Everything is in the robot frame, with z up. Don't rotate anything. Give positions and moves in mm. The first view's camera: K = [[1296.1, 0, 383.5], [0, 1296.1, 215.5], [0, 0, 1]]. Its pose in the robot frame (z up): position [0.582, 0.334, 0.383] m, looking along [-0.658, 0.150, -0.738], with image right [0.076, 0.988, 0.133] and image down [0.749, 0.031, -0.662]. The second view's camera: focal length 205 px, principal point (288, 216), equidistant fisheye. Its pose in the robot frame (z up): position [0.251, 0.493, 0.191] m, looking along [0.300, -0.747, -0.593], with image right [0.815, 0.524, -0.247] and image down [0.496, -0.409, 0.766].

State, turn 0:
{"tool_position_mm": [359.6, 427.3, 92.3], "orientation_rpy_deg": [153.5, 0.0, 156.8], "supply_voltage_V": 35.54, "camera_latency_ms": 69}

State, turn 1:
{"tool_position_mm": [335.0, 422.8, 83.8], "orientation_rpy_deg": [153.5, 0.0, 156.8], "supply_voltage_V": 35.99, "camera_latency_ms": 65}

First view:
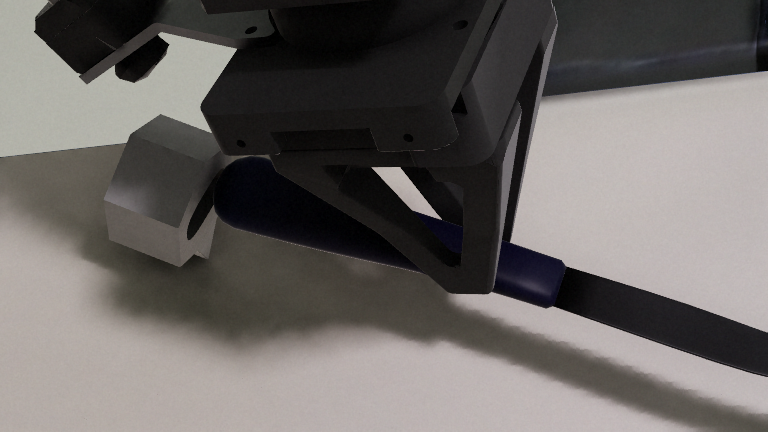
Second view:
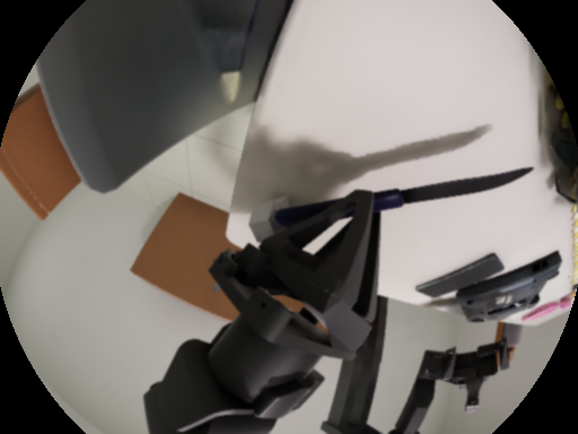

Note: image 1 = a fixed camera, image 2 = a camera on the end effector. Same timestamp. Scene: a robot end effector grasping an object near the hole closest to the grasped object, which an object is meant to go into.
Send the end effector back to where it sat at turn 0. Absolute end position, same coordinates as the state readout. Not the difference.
[359.6, 427.3, 92.3]
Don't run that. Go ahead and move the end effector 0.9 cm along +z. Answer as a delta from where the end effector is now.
[0.0, 0.0, 9.0]
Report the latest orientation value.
[153.5, 0.0, 156.8]
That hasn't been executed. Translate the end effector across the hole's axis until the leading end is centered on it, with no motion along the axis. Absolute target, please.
[340.1, 420.4, 79.1]
